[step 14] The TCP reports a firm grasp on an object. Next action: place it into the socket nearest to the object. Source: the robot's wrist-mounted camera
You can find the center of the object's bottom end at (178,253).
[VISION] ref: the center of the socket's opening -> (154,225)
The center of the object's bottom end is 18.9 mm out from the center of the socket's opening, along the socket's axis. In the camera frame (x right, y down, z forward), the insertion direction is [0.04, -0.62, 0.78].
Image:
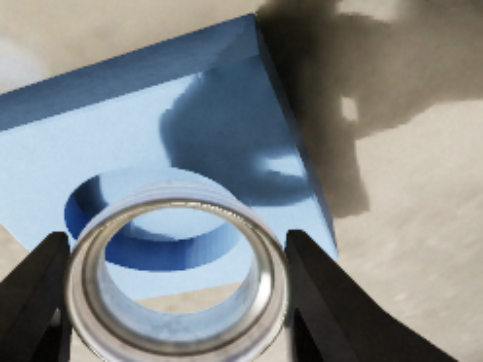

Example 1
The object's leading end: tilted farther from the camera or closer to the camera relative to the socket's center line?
Farther

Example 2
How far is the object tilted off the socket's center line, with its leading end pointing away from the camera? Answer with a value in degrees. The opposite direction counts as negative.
27

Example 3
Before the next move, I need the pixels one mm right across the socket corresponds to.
4.1

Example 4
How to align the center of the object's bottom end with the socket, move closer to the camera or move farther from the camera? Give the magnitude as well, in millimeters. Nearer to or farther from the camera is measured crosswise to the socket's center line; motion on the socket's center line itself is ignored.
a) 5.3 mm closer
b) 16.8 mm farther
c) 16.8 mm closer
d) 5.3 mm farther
b

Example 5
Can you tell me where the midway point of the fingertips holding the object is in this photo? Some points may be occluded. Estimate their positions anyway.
(177,256)

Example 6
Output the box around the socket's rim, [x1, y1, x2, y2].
[64, 166, 244, 271]

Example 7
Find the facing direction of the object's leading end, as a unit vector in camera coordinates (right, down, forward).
[0.02, -0.20, 0.98]

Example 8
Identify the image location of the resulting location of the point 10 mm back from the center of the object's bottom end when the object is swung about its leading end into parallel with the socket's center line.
(176,295)

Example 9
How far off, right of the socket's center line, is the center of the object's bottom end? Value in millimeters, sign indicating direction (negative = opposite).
5.7

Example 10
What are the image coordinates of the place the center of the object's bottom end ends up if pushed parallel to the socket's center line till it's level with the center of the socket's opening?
(180,183)

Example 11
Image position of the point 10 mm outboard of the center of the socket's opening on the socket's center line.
(151,259)
